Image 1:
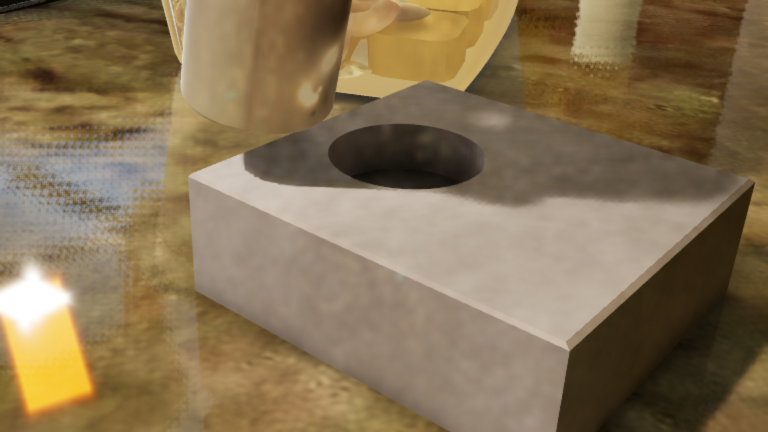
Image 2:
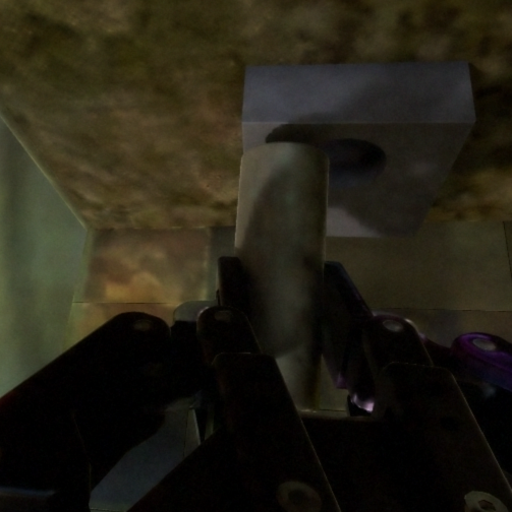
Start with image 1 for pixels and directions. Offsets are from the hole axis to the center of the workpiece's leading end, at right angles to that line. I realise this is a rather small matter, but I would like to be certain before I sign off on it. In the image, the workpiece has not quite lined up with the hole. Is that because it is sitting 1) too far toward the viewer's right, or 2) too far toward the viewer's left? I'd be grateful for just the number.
2
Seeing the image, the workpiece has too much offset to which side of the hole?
The left
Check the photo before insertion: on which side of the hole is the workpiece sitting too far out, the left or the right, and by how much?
The left, 28 mm
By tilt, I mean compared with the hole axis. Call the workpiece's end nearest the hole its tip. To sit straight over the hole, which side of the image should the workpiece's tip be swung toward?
Right
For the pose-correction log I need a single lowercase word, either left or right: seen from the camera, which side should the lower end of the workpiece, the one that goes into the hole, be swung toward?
right
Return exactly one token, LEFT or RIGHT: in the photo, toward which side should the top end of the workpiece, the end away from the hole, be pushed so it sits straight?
LEFT
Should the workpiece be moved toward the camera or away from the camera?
away from the camera
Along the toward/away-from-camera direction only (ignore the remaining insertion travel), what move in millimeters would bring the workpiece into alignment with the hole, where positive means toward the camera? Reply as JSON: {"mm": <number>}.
{"mm": -2}
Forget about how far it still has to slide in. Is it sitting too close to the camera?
Yes
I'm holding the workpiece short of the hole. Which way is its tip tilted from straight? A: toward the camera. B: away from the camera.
B
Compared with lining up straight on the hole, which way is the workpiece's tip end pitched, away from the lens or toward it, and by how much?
Away from the lens, 9°
